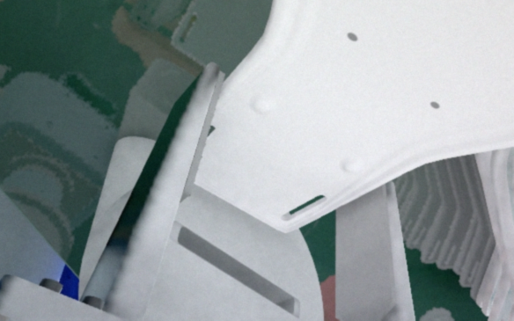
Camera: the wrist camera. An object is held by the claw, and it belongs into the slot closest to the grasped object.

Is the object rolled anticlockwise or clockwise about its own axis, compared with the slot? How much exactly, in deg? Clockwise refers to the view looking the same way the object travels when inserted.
anticlockwise, 2 deg
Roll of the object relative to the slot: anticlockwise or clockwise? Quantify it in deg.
anticlockwise, 2 deg
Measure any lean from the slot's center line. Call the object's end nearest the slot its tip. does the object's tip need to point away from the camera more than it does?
no
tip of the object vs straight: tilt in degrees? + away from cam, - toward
+5°
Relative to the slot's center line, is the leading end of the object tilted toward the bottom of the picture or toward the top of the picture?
down
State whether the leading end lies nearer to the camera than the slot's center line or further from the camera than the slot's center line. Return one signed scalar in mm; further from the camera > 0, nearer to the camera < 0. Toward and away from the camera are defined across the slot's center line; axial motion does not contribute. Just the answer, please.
-4.7
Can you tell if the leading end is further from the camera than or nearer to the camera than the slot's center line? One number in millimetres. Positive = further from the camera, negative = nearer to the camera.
-4.7
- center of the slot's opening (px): (240, 272)
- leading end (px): (226, 195)
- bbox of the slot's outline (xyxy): [176, 225, 294, 314]
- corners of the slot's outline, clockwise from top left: (181, 225), (294, 298), (293, 314), (176, 241)
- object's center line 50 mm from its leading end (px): (309, 134)
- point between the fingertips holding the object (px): (287, 146)
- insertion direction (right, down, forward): [-0.67, 0.45, 0.59]
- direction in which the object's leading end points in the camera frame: [-0.58, 0.50, 0.64]
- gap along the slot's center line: 15.4 mm
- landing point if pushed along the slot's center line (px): (203, 209)
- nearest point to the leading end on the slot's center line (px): (266, 262)
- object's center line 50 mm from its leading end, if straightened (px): (320, 141)
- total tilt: 7 deg
